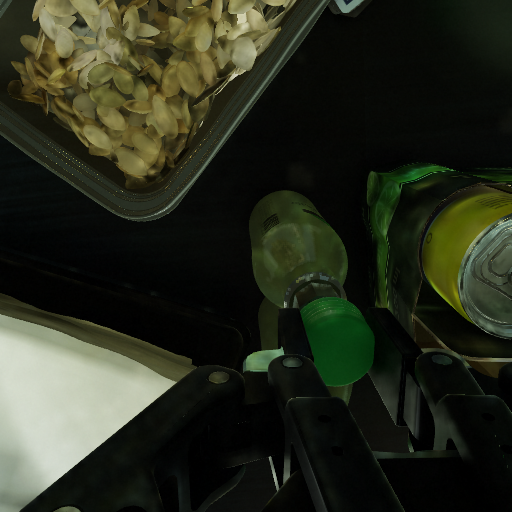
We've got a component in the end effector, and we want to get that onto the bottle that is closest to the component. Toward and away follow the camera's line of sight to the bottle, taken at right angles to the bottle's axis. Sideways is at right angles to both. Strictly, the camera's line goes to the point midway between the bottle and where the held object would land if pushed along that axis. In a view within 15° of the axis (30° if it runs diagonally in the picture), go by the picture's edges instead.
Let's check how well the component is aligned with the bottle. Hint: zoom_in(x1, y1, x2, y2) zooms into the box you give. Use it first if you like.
zoom_in(250, 240, 390, 380)
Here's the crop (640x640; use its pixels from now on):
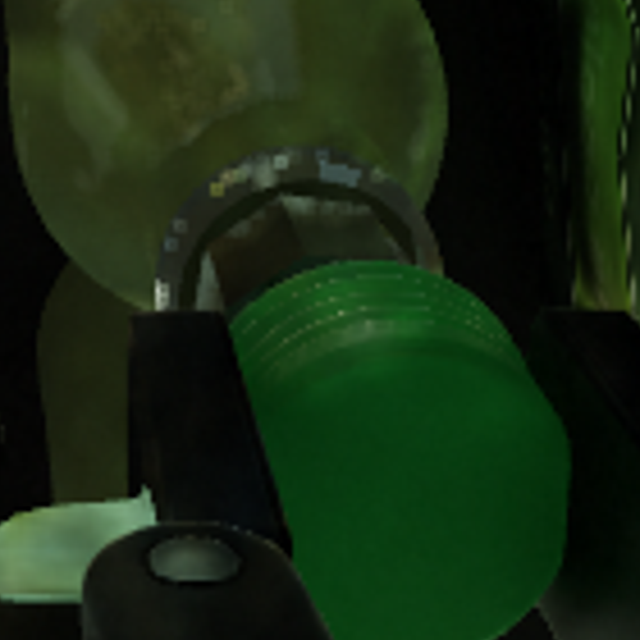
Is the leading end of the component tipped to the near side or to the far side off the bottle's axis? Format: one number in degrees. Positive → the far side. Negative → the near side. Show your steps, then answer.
If it were straight, the component would be seen about 27° from end-on
It's seen about 25° from end-on
Its tail end leans 27 - 25 = 2° to the near side, so its leading end points to the far side
=> +2
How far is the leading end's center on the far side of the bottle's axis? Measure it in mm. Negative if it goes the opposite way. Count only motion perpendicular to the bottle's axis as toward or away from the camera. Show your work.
Leading end at [356, 411], bottle at [331, 368]
Gap along the axis ≈ 12.1 mm
Pushed straight on, it lands at [330, 348]
Its miss has a component of 18.8 px to the near side
Scale that way ≈ 11.09 px/mm
Offset = 18.8 / 11.09 = 1.7 mm
=> -1.7
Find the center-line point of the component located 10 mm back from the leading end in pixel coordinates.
[380, 464]
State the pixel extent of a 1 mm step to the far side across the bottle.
11.1
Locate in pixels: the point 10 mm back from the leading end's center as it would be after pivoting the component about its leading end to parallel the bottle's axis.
[380, 470]
